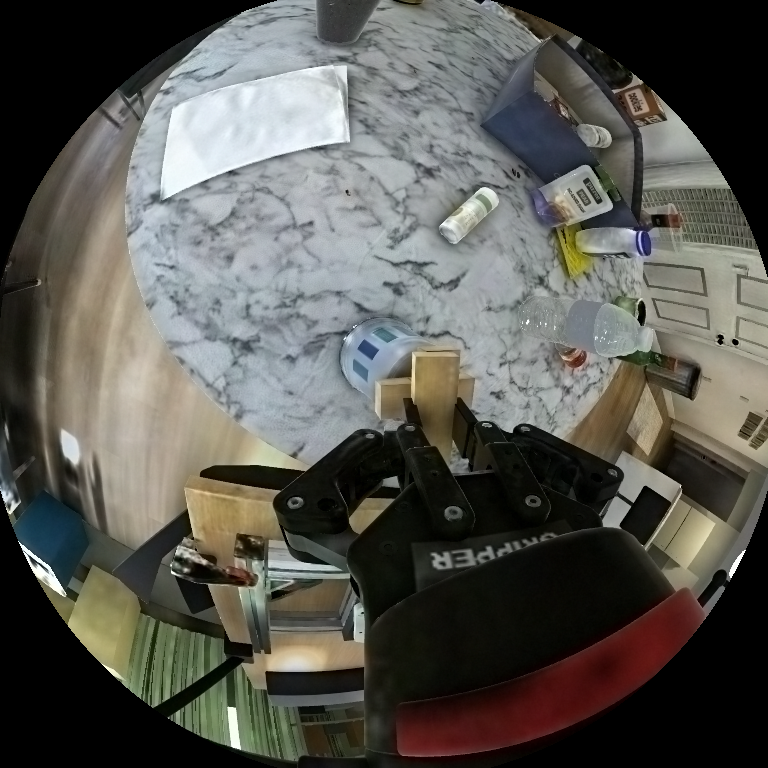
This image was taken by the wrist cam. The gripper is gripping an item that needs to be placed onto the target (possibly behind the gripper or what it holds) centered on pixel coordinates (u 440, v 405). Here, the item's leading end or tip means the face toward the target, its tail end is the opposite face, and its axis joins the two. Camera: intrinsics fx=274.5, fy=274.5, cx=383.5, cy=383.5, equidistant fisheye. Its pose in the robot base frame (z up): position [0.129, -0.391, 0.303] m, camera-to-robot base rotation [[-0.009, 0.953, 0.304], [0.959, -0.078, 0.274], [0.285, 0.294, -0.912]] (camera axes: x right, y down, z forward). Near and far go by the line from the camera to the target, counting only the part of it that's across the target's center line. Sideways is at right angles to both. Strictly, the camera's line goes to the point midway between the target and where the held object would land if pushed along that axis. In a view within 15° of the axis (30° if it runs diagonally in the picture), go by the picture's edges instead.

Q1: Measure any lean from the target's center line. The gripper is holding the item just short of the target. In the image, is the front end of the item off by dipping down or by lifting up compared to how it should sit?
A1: up
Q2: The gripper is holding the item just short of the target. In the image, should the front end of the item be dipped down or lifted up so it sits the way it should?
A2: down
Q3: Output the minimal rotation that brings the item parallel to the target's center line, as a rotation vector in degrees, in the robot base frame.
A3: [-15, 1, 0]
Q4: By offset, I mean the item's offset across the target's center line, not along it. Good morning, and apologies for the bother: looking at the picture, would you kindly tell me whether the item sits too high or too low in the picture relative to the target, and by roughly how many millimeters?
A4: Too low, by 6.7 mm
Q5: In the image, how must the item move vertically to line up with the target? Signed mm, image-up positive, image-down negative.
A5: +6.7 mm
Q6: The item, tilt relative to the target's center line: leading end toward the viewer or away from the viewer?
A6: away
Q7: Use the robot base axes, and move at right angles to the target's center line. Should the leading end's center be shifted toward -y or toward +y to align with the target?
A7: +y
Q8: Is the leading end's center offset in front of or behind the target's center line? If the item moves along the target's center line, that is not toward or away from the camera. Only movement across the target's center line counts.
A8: in front
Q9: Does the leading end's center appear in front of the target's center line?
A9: yes
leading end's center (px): (430,410)
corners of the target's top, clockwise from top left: (425,350), (461,349), (450,450), (419,456)
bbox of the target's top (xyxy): [419, 349, 461, 456]
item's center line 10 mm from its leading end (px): (433,416)
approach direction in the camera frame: [-0.28, -0.29, 0.91]
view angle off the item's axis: 24.8°
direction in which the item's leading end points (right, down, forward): [-0.03, -0.29, 0.96]
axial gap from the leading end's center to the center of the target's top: 6.9 mm
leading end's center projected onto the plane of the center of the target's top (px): (425,406)
